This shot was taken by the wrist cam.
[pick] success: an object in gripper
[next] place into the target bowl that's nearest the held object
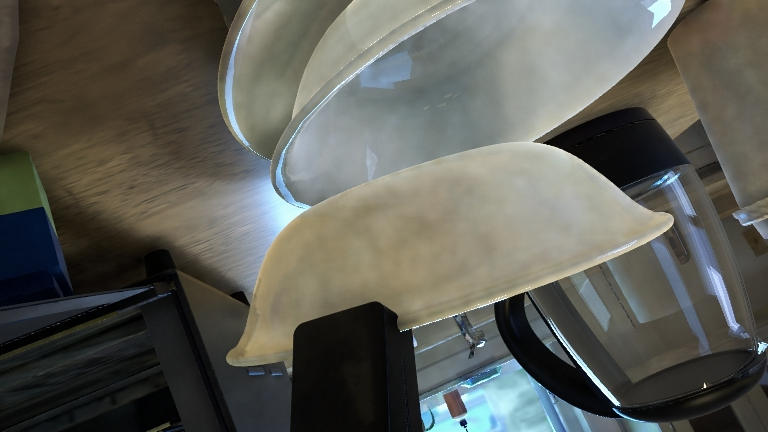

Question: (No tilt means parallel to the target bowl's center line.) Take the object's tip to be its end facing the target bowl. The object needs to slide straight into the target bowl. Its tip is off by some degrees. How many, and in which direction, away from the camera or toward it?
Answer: 9 degrees, toward the camera.

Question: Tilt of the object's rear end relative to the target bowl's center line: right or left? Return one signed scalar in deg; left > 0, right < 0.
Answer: 7

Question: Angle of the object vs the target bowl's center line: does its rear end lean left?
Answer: yes

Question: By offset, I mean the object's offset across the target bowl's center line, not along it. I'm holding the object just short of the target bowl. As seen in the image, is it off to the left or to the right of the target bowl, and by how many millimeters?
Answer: To the left, 29.0 mm

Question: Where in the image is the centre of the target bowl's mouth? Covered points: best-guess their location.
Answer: [475, 114]

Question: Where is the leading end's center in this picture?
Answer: [407, 182]

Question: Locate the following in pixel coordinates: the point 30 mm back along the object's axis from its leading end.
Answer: [436, 271]

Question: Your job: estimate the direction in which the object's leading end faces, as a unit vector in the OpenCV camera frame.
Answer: [-0.31, -0.95, 0.07]

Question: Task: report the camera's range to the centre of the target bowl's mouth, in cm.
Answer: 18.4 cm

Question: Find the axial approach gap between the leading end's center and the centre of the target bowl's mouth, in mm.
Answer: 11.5 mm

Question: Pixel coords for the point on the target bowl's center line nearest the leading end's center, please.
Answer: [490, 145]

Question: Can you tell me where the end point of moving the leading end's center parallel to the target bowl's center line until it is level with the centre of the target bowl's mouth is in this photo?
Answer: [393, 152]
